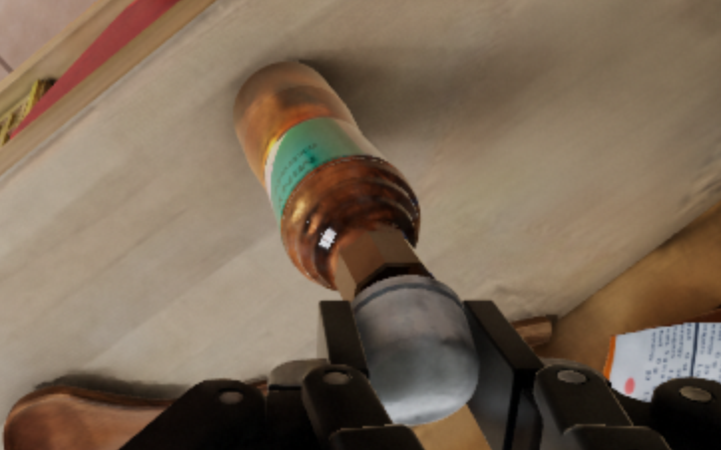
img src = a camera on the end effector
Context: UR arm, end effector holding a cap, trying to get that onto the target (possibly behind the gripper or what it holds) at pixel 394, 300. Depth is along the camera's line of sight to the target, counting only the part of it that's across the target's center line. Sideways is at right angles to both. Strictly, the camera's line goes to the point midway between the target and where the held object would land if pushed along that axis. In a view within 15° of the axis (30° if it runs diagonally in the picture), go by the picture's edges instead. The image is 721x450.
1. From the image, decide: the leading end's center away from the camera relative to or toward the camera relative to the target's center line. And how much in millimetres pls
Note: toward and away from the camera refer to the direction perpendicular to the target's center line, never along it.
4.6 mm toward

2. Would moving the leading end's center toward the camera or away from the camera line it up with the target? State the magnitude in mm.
4.6 mm away

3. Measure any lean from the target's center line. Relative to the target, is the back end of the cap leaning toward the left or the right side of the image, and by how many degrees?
Toward the left side, 10.0 degrees

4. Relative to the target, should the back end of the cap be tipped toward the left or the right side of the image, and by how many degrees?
Toward the right side, 10.0 degrees
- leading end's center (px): [402, 325]
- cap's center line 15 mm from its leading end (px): [413, 367]
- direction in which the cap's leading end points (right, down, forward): [-0.01, -0.59, 0.81]
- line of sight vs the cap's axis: 39.8°
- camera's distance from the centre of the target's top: 18.8 cm
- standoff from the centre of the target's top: 15.4 mm
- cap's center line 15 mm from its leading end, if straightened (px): [425, 364]
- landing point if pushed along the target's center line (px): [383, 290]
